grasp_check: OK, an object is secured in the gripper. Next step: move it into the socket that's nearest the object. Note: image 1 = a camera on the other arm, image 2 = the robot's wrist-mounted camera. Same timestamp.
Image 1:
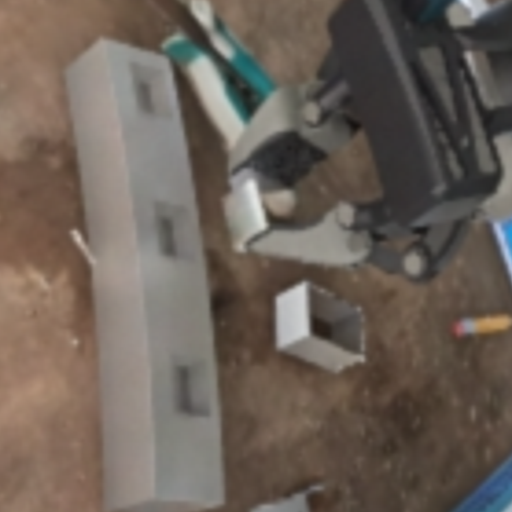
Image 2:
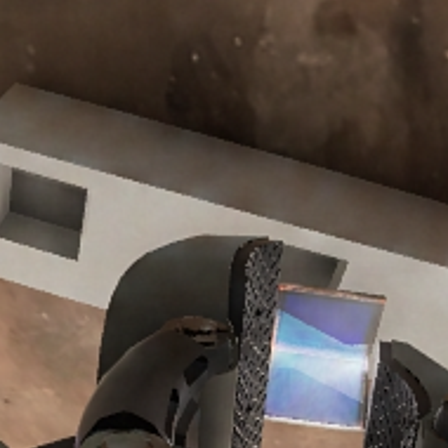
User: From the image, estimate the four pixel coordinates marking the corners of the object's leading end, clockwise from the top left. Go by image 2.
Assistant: [278, 280], [386, 295], [367, 362], [268, 348]

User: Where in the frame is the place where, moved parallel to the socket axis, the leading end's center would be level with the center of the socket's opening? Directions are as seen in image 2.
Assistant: [329, 244]

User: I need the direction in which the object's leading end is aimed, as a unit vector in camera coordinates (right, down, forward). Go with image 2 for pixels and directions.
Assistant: [0.06, -0.58, 0.81]

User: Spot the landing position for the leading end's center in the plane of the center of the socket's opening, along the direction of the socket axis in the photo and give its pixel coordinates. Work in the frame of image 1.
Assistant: [199, 250]

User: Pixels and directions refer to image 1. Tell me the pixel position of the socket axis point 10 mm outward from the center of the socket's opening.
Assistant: [190, 221]

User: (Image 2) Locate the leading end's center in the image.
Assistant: [325, 323]

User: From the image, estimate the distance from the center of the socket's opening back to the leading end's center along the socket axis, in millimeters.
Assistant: 28.0 mm

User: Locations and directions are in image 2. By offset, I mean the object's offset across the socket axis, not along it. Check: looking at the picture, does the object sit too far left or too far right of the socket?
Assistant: Too far right

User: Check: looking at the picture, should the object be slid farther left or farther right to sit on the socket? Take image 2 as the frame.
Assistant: Farther left

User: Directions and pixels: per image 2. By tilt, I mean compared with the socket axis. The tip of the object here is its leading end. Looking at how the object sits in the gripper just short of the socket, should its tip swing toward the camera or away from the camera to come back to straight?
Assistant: Its tip should swing 3.9° away from the camera.

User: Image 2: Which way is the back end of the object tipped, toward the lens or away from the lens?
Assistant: Away from the lens

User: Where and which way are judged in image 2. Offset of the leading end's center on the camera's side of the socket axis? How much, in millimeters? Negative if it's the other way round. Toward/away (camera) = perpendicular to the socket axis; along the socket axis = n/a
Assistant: +12.6

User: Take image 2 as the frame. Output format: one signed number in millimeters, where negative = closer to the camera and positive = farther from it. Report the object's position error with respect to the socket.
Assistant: -12.6

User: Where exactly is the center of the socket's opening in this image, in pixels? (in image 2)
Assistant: [288, 283]

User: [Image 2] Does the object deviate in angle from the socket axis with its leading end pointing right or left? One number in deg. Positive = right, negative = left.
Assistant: +0.3

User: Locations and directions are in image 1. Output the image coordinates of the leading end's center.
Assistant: [243, 224]

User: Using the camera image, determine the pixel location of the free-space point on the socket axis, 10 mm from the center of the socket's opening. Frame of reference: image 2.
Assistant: [284, 309]

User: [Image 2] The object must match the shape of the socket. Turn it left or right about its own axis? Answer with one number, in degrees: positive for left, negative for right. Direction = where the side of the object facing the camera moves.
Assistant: -8.4

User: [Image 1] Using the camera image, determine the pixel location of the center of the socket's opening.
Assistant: [174, 230]

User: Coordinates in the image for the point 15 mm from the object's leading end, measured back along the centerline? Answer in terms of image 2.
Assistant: [321, 379]

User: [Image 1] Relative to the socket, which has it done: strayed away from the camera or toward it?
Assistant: away

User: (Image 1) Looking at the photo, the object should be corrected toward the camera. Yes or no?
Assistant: Yes
